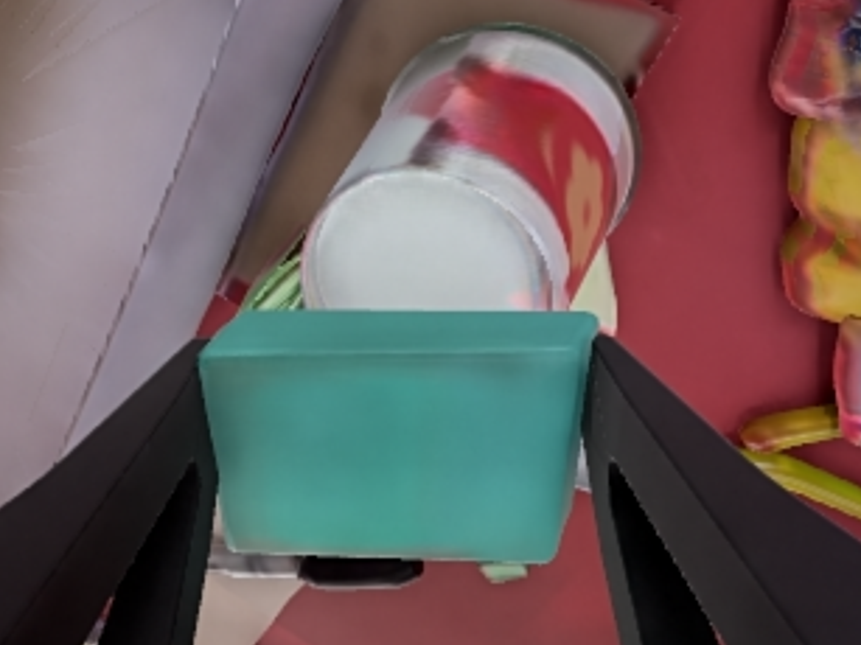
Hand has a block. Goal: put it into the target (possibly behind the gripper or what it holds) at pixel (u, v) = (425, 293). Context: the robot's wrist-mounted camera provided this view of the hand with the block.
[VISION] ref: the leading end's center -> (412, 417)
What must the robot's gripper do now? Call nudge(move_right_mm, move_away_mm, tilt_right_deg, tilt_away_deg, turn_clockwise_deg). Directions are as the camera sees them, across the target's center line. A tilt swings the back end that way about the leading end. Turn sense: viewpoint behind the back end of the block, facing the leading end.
nudge(-5.0, 13.4, -16, -5, 0)
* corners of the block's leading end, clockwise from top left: (228, 304), (600, 307), (569, 512), (258, 507)
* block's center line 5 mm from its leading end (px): (413, 448)
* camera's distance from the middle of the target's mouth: 16.3 cm
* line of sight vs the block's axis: 50.0°
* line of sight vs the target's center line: 35.0°
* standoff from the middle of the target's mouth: 47.5 mm
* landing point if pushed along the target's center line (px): (469, 248)
